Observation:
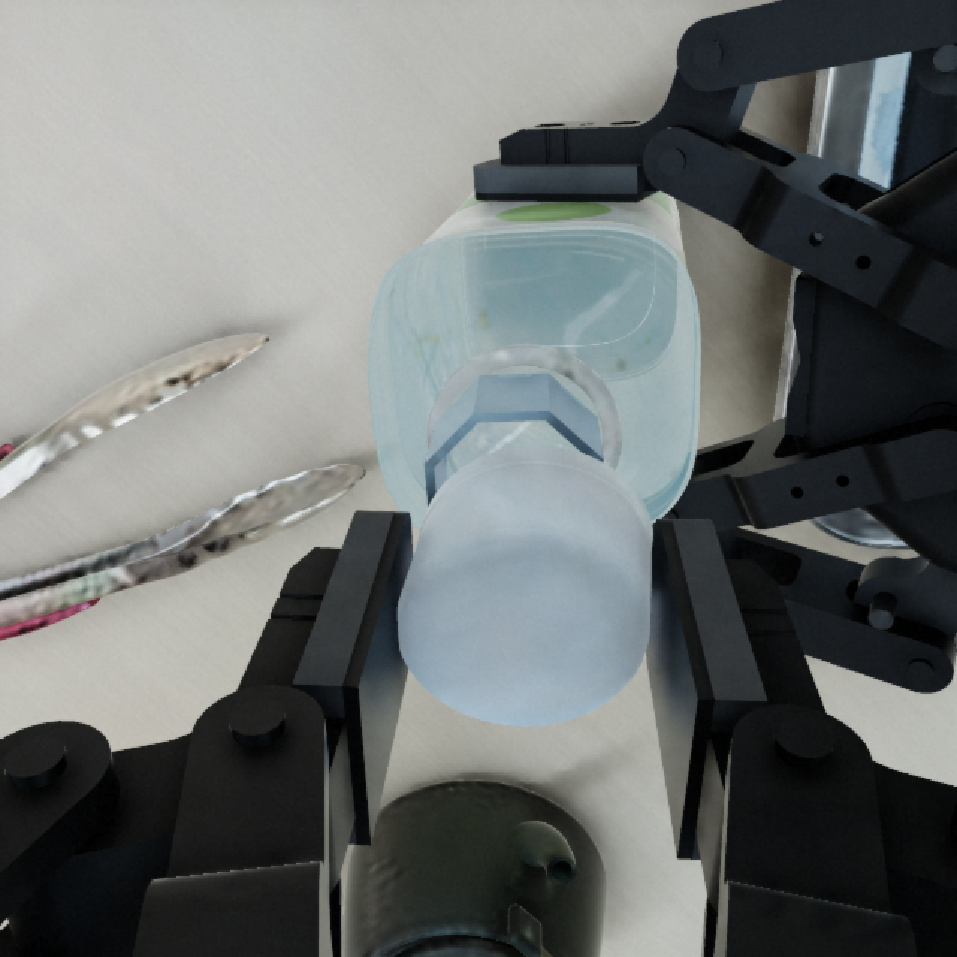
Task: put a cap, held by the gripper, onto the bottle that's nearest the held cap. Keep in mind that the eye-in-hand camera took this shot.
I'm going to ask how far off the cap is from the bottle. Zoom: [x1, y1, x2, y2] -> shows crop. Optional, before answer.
[370, 300, 760, 690]
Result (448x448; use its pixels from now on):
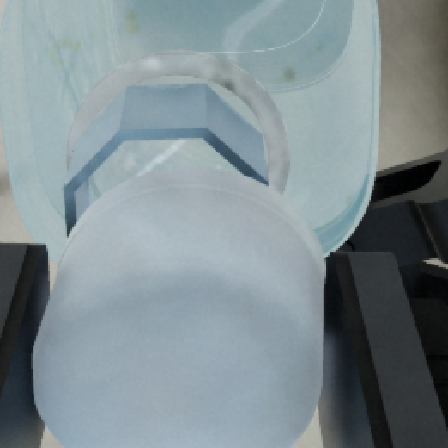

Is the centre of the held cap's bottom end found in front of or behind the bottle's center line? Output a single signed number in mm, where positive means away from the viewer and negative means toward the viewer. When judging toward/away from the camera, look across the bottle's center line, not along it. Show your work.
Leading end at x=191, y=279, bottle at x=167, y=224
Gap along the axis ≈ 7.8 mm
Pushed straight on, it lands at x=192, y=250
Its miss has a component of 25.6 px away from the viewer
Scale that way ≈ 7.11 px/mm
Offset = 25.6 / 7.11 = 3.6 mm
Answer: 3.6

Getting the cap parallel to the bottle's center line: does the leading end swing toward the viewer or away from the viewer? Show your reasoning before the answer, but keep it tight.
Leading end at x=191, y=279
20 mm back along its center line: x=190, y=391
If it were straight, that would be at x=191, y=369
The difference has a component of 22.9 px away from the viewer
At about 8.03 px/mm, that's 22.9 / 8.03 = 2.9 mm
Its back end leans asin(2.9 / 20) = 8° that way, so its leading end points toward the viewer
Answer: Away
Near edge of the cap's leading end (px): x=195, y=164
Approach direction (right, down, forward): [0.05, -0.41, 0.91]
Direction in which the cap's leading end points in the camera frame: [0.06, -0.54, 0.84]
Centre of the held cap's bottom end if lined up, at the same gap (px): x=166, y=252
